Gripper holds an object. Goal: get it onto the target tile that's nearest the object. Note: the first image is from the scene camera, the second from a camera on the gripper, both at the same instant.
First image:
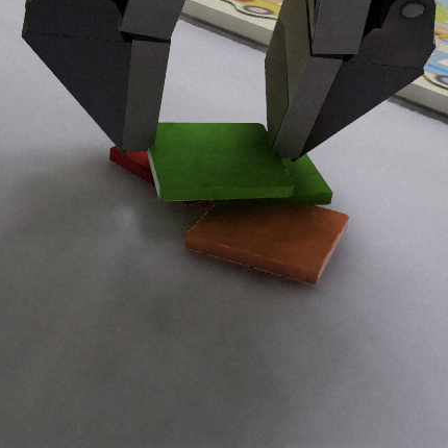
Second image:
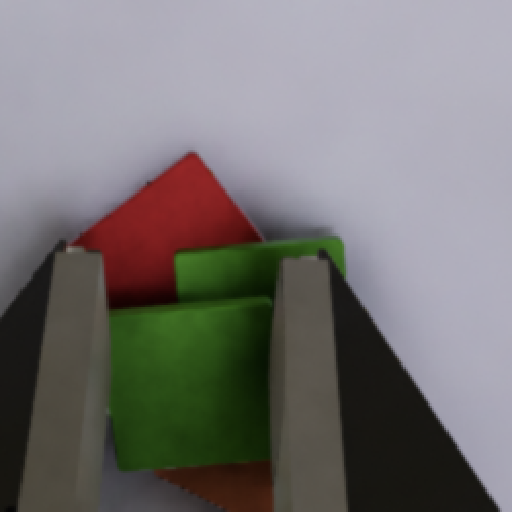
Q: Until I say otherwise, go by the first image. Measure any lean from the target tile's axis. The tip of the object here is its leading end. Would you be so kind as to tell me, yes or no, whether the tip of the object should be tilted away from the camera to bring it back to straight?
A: No
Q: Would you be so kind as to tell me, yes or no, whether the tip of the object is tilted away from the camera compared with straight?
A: Yes
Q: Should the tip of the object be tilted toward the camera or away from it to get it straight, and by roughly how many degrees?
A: Toward the camera, 6°
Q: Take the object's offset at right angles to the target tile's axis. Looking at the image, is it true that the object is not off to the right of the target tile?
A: Yes
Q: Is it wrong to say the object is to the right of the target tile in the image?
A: Yes
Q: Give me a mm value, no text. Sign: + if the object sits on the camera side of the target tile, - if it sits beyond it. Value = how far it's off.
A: 9.3
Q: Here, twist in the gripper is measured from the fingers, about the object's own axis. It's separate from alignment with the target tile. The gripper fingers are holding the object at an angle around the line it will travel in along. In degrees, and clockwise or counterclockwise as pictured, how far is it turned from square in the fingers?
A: 7 degrees, counterclockwise
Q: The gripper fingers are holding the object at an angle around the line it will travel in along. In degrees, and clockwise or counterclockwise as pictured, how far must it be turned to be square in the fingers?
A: 7 degrees, clockwise
